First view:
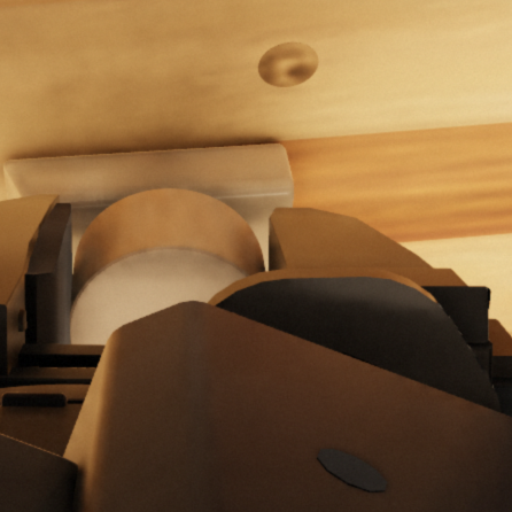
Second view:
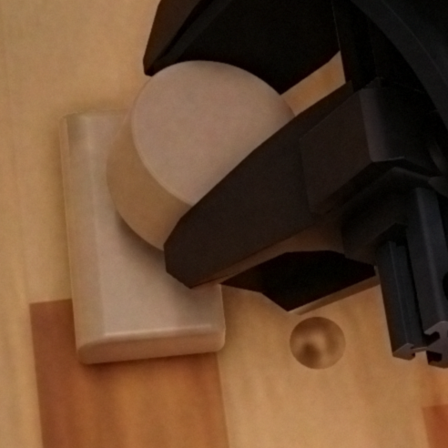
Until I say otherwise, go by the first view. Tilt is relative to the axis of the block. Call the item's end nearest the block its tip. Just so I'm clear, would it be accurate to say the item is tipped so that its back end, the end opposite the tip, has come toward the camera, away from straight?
Yes
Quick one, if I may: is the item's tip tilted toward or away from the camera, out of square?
Away
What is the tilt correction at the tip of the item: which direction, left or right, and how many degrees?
Left, 3.0°
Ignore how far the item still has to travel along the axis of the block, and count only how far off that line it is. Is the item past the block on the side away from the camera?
No
